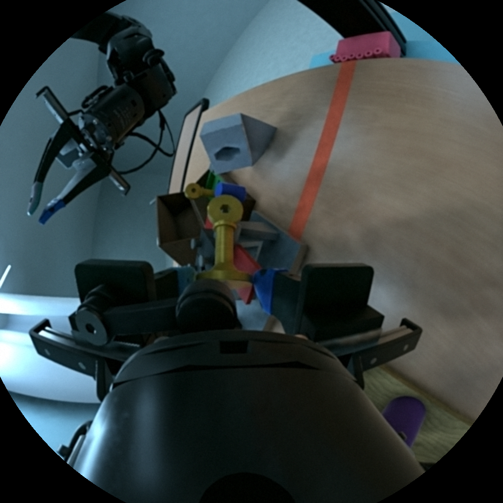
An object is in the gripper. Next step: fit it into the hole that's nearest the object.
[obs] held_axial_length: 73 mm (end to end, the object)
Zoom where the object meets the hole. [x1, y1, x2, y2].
[110, 80, 320, 290]
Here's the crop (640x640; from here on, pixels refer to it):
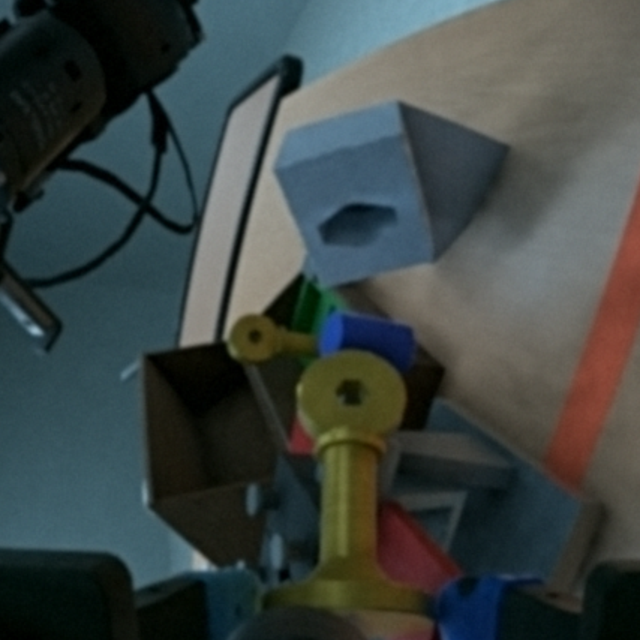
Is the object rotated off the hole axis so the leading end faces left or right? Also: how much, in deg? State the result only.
1 degree right
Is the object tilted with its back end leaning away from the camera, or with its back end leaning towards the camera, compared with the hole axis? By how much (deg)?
13 degrees away
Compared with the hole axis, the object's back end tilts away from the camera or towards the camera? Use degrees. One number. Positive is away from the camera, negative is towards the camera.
13
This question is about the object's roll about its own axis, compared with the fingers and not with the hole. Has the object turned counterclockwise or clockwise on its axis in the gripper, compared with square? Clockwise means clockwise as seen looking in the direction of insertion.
Clockwise
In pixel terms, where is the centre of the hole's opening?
(358, 225)
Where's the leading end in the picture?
(352, 357)
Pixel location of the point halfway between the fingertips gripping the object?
(350, 610)
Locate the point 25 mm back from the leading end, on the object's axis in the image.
(350, 437)
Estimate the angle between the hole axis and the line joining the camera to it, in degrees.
28
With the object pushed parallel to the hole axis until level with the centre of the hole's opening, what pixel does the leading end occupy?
(356, 225)
